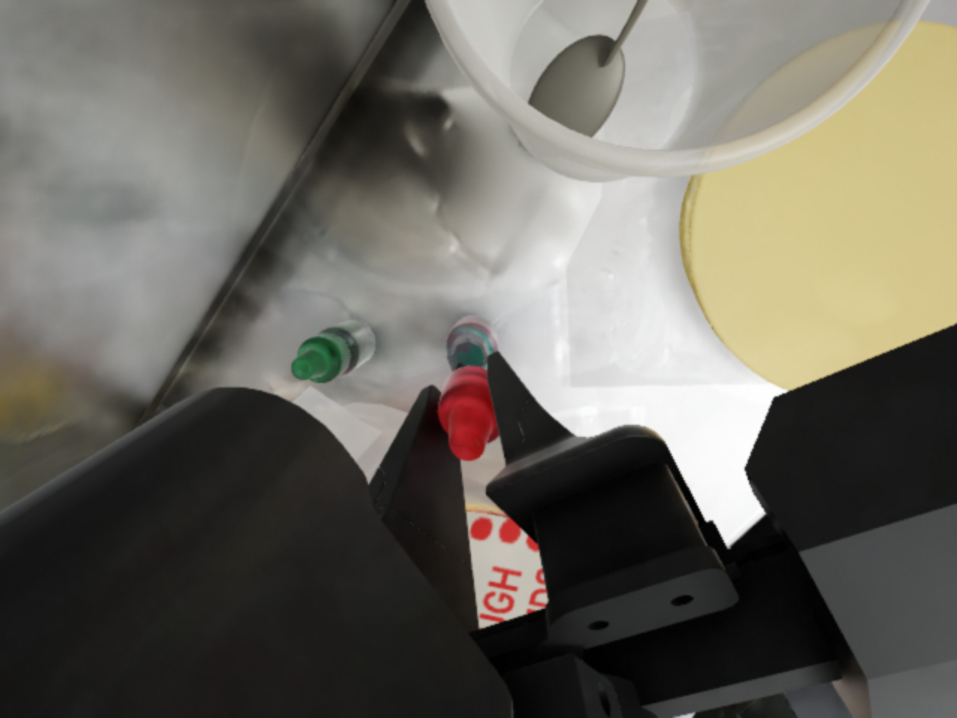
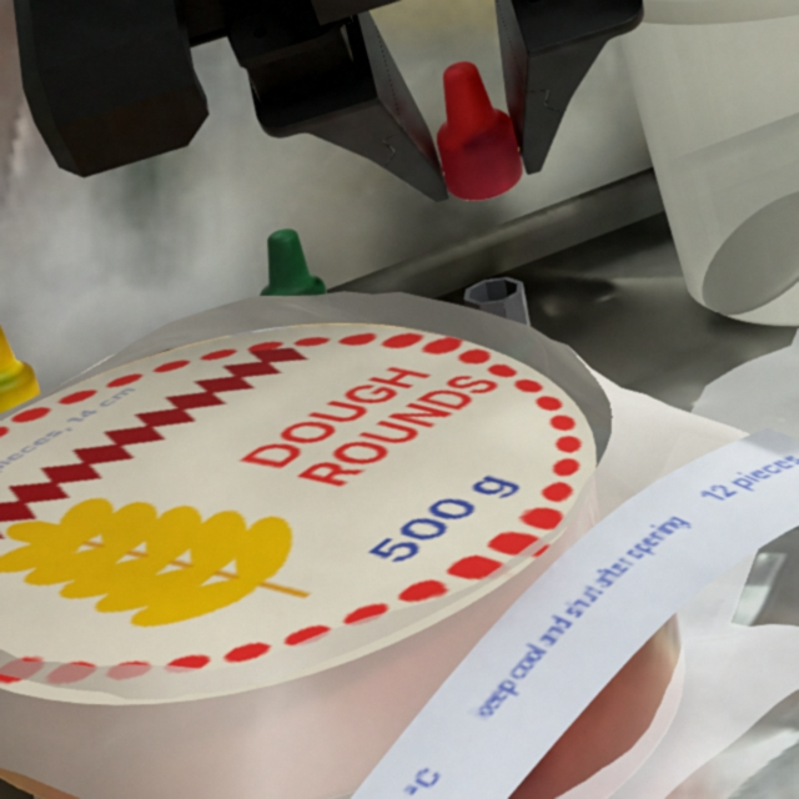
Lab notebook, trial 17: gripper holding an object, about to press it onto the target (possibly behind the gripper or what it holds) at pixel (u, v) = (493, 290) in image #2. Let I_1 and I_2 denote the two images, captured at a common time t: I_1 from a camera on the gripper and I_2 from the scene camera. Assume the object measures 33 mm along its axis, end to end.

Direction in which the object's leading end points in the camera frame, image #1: [0.10, -0.36, 0.93]

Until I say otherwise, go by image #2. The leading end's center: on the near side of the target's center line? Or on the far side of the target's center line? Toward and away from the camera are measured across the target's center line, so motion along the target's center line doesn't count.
Near side

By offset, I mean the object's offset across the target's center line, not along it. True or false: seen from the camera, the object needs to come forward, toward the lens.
False

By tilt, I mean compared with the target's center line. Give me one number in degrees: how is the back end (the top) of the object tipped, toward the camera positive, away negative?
+8°

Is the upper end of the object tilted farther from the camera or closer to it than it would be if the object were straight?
closer
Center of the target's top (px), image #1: (467, 358)
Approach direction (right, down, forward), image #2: [0.18, 0.87, 0.45]

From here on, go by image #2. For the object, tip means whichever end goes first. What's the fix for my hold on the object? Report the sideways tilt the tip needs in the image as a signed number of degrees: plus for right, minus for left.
-5°

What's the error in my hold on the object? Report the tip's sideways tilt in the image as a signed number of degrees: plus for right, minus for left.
5°
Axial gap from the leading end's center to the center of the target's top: 34.7 mm
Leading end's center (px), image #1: (475, 394)
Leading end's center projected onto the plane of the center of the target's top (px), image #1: (482, 369)
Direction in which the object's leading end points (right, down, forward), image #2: [0.26, 0.79, 0.56]
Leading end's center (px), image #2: (485, 180)
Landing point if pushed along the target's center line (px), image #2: (507, 299)
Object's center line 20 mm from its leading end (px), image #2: (467, 115)
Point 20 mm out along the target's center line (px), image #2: (481, 224)
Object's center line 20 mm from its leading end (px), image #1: (468, 424)
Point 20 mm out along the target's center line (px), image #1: (461, 369)

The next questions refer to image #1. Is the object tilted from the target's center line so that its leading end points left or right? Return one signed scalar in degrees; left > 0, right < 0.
-1
